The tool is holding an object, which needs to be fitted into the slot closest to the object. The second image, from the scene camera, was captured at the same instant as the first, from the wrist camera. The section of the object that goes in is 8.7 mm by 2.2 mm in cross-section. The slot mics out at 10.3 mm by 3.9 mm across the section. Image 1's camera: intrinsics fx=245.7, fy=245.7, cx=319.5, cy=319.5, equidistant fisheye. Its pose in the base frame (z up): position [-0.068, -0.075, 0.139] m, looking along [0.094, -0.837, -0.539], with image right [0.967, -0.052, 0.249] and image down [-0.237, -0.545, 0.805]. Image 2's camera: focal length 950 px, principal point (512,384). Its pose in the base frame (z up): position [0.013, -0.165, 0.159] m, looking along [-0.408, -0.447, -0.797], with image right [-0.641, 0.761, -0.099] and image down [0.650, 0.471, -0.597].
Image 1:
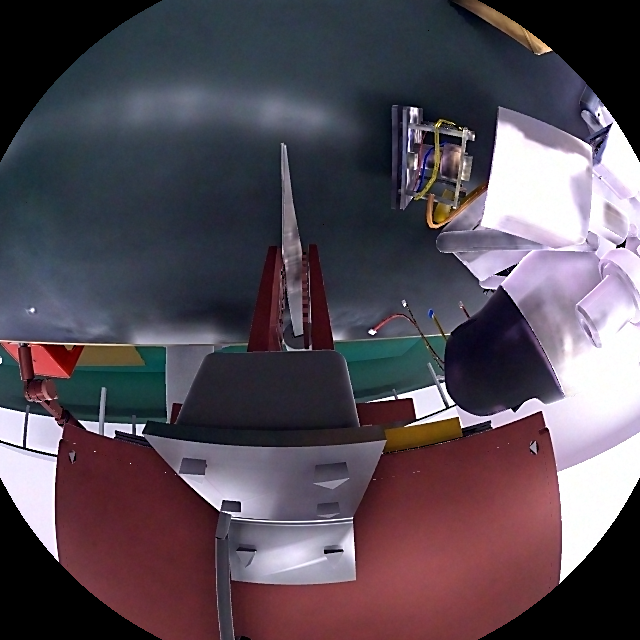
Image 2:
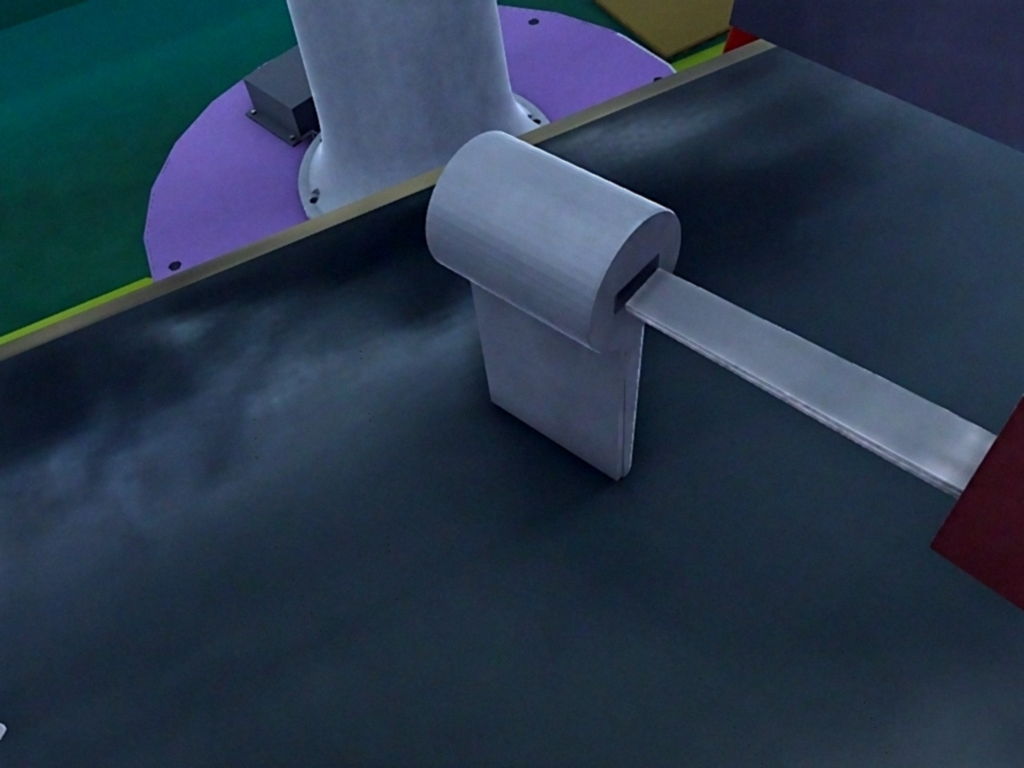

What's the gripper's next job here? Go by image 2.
Swing the object's rear end 5° away from the camera, pivoting on its leading end. Twist it 11° clockwise, as seen from its rear end. Then slide it straight in.
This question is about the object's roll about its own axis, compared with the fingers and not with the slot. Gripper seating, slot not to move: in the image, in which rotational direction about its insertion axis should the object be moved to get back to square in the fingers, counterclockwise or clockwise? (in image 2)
Clockwise
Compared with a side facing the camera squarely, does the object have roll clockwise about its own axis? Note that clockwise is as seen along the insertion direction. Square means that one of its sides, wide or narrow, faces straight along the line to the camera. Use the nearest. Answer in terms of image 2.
yes
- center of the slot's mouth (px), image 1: (299,334)
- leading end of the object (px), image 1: (300,333)
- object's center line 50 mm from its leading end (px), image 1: (296,288)
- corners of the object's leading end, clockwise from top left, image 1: (294,334), (305,330), (306,332), (295,336)
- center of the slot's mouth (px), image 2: (636,283)
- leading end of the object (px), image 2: (643,289)
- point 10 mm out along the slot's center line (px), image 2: (692,312)
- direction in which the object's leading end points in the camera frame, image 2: [-0.71, -0.48, 0.52]
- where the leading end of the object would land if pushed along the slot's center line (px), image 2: (634,285)
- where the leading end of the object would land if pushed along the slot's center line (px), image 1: (300,334)
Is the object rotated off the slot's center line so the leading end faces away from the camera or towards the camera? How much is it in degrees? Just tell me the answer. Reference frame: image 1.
away, 3°
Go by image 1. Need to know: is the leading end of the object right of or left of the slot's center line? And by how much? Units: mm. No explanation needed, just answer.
right, 0.5 mm
